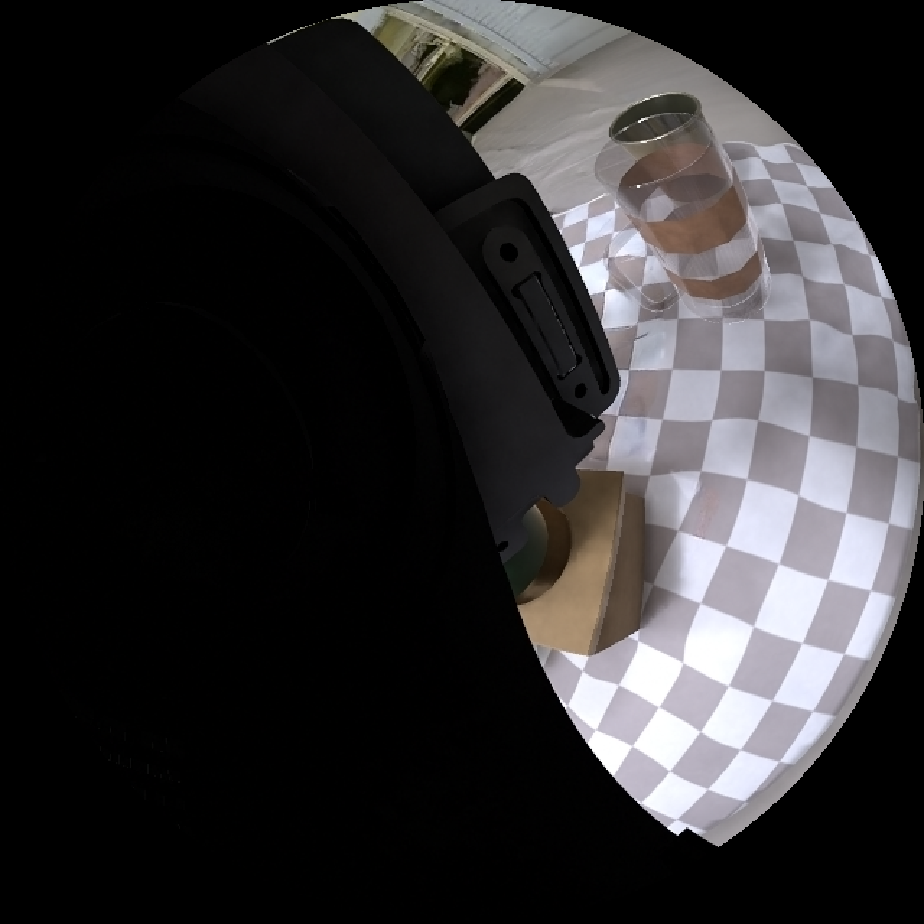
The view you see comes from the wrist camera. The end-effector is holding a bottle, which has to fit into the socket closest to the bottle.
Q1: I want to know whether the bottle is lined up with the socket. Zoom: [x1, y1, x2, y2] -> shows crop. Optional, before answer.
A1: [350, 460, 640, 750]
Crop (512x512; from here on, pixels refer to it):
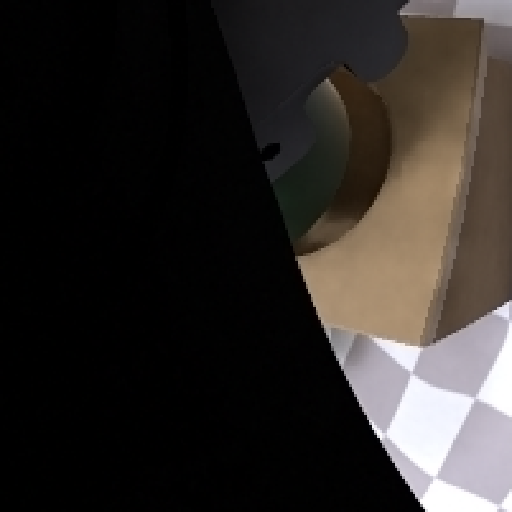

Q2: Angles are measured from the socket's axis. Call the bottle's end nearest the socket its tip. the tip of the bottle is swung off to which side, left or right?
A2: right

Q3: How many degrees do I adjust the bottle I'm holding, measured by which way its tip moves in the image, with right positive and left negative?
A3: -6°

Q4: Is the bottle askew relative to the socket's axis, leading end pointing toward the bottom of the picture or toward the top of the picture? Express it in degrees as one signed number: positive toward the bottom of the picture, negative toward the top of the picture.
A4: 9

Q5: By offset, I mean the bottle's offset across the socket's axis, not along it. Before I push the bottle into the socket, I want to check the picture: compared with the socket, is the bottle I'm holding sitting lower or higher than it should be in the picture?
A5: lower

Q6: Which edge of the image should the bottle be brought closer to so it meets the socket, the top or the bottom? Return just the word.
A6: top

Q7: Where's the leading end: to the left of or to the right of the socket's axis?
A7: Left

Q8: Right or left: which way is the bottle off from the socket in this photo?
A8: It's off to the left.

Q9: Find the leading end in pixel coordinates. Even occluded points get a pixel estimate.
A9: (244, 157)

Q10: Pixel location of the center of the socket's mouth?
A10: (281, 148)

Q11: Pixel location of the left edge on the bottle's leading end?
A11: (154, 178)

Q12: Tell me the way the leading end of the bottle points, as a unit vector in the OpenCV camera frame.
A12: [0.55, 0.60, 0.57]

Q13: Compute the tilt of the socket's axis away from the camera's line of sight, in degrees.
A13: 28°

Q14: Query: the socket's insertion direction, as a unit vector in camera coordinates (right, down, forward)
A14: [0.47, 0.51, 0.72]

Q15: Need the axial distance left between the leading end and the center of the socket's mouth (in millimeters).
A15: 7.8 mm

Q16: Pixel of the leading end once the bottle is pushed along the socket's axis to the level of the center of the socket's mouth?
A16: (253, 164)

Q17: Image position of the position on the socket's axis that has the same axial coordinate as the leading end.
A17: (273, 141)
